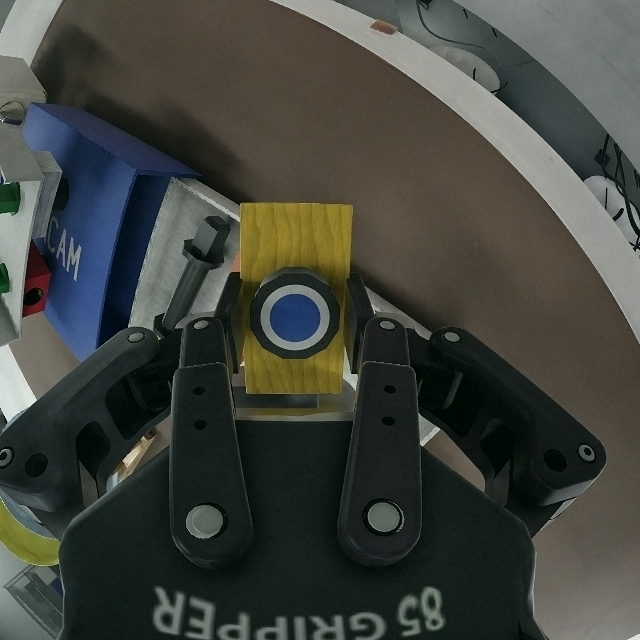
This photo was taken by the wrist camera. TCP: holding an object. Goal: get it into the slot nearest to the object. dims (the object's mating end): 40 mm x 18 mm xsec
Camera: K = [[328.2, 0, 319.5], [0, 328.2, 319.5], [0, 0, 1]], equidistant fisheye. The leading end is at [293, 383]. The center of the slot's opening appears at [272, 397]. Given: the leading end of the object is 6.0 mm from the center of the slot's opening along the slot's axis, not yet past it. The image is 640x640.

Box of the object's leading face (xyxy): [246, 373, 341, 394]
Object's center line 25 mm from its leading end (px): [293, 330]
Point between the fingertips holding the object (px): [295, 293]
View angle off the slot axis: 59 deg
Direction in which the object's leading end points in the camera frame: [-0.03, 0.95, 0.32]
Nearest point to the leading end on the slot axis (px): [272, 385]
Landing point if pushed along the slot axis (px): [294, 395]
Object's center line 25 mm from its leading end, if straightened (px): [292, 330]
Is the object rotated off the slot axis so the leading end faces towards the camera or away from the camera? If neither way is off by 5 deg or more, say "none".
none
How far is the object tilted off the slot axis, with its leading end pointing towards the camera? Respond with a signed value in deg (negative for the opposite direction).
-1
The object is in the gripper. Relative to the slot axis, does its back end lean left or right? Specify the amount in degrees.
1 deg right
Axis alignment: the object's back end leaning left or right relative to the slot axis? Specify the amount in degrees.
1 deg right
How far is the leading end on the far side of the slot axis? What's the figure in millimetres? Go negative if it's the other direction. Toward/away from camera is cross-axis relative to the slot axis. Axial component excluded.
+0.7
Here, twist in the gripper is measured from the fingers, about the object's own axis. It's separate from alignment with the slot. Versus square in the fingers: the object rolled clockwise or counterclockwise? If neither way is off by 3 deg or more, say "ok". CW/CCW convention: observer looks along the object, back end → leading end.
ok
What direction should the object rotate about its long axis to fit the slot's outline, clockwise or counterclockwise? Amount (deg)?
3 deg clockwise
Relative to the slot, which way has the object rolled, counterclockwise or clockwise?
Counterclockwise
